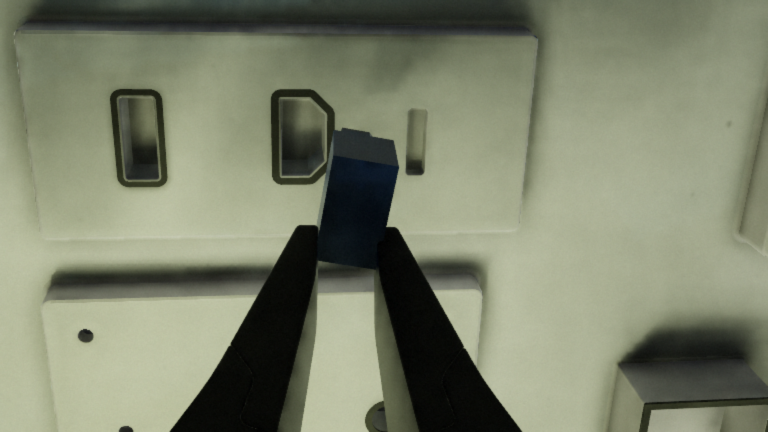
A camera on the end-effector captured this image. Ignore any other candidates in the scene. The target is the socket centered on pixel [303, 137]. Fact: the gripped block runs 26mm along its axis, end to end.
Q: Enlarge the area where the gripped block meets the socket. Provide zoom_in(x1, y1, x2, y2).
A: zoom_in(250, 50, 440, 240)
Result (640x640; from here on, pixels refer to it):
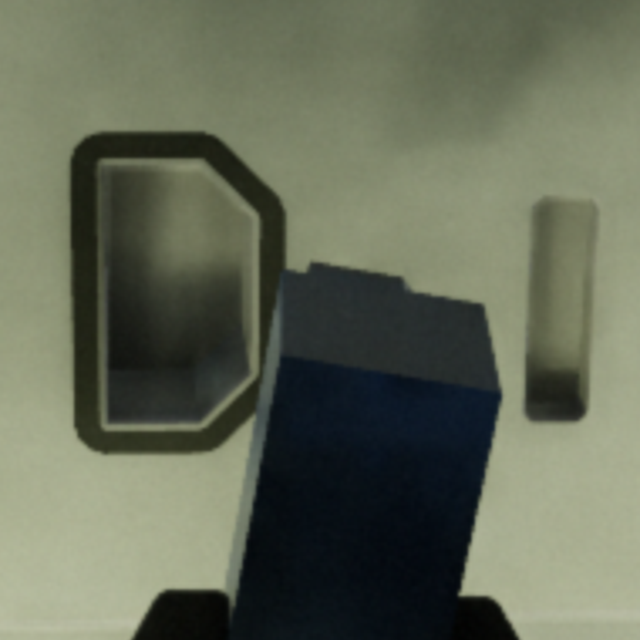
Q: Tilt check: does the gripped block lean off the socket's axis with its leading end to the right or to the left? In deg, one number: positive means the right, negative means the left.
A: 4
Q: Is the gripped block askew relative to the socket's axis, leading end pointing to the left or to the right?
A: Right
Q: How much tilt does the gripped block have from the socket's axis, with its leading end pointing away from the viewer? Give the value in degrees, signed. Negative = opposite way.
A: 1
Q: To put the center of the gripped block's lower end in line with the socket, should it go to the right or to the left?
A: Left
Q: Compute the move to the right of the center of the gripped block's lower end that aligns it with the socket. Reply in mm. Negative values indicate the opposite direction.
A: -9.8
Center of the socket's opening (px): (179, 296)
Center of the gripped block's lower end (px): (348, 396)
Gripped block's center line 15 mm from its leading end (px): (352, 480)
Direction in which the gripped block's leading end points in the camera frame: [-0.05, -0.38, 0.92]
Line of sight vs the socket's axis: 17°
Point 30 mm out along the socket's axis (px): (195, 445)
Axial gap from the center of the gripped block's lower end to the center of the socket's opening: 20.7 mm
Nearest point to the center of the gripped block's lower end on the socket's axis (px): (190, 394)
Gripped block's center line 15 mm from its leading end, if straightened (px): (371, 481)
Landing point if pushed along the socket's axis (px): (322, 298)
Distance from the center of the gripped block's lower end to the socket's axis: 10.0 mm
